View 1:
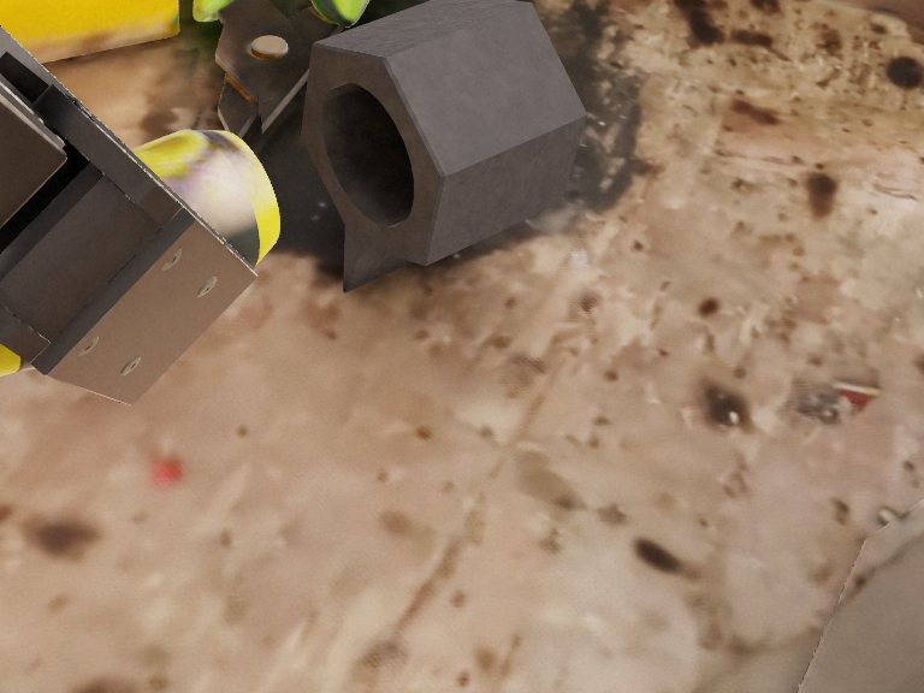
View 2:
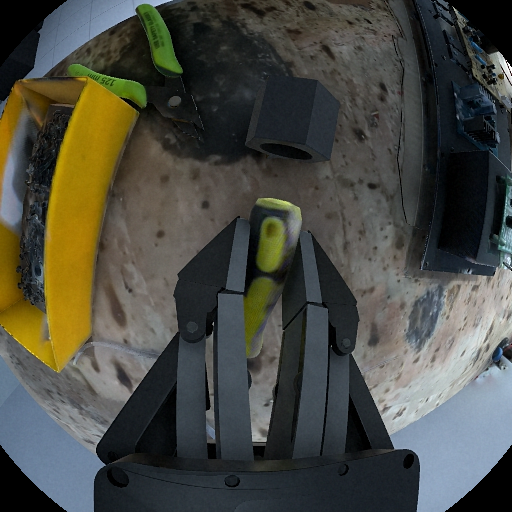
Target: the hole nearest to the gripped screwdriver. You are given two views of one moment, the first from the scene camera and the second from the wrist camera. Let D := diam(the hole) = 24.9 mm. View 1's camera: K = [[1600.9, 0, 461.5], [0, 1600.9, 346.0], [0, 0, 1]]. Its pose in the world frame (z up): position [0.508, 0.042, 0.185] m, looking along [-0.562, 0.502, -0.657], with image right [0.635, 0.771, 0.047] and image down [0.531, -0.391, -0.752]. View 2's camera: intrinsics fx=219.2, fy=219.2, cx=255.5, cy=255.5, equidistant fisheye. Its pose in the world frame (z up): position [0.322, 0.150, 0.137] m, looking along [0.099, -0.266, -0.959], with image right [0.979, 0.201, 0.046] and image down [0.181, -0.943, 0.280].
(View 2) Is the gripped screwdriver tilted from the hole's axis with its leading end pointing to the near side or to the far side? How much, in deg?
Near side, 1°
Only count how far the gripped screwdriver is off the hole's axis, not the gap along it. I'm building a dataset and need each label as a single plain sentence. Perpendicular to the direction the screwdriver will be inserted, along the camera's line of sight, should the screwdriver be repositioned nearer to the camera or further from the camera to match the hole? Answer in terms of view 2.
It should be repositioned further from the camera.
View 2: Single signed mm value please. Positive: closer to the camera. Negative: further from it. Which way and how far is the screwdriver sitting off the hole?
4
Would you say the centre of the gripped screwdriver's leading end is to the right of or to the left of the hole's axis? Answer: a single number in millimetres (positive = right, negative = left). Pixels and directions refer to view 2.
2
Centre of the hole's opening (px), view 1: x=366, y=155
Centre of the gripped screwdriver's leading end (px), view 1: x=252, y=186
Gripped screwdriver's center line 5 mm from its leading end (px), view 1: x=225, y=198
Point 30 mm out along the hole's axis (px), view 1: x=209, y=220
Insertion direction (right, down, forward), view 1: [0.77, -0.39, 0.50]
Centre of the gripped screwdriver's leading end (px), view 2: x=279, y=199
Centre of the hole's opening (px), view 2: x=286, y=151
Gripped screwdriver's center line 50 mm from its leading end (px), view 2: x=257, y=300
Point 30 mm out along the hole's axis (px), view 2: x=272, y=214
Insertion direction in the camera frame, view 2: [0.20, -0.94, -0.27]
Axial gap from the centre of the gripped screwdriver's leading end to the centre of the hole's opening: 23 mm
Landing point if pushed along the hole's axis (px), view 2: x=290, y=150
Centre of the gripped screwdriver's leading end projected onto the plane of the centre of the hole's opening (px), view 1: x=371, y=137
